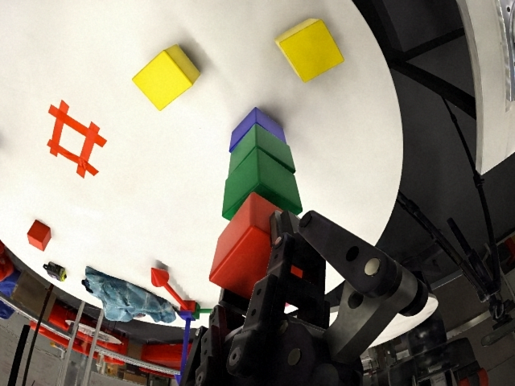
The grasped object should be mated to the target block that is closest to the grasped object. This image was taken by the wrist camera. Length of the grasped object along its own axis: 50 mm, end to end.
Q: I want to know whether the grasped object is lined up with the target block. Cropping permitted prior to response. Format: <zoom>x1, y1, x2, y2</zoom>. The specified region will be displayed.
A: <zoom>170, 140, 380, 350</zoom>
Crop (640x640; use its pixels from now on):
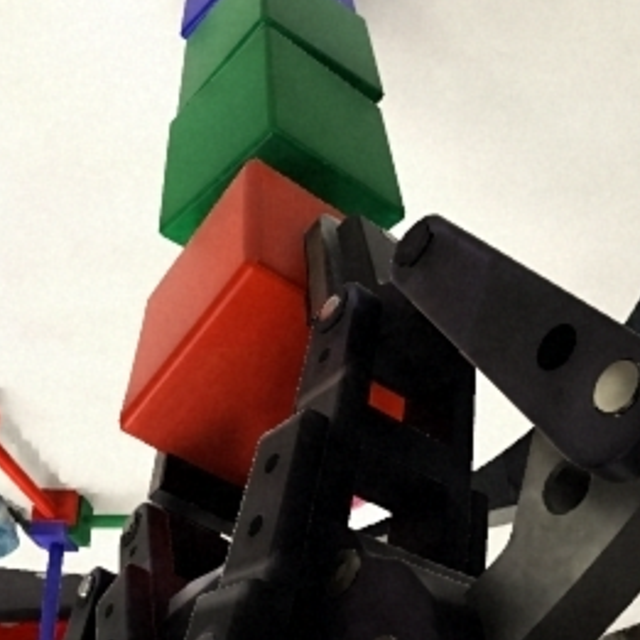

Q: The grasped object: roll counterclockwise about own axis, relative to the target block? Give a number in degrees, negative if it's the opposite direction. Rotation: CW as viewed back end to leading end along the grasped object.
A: 6

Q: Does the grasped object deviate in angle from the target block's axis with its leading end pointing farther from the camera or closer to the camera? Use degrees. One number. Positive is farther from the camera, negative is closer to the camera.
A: 20

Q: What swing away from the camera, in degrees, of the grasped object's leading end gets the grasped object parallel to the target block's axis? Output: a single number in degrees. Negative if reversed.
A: -20

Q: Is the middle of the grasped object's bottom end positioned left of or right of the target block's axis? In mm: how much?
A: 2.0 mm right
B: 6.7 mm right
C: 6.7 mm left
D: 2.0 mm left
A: D

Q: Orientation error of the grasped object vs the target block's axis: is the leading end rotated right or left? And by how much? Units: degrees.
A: 0 degrees
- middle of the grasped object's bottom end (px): (277, 281)
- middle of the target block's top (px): (282, 227)
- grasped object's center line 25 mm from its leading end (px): (279, 337)
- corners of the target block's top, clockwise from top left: (155, 235), (272, 127), (409, 218), (289, 306)
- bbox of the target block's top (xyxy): [155, 127, 409, 306]
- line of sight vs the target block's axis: 46 degrees
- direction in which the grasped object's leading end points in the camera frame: [-0.01, -0.37, 0.93]
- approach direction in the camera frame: [-0.03, -0.66, 0.75]
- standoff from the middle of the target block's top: 18.7 mm
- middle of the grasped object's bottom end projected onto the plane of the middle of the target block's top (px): (274, 227)
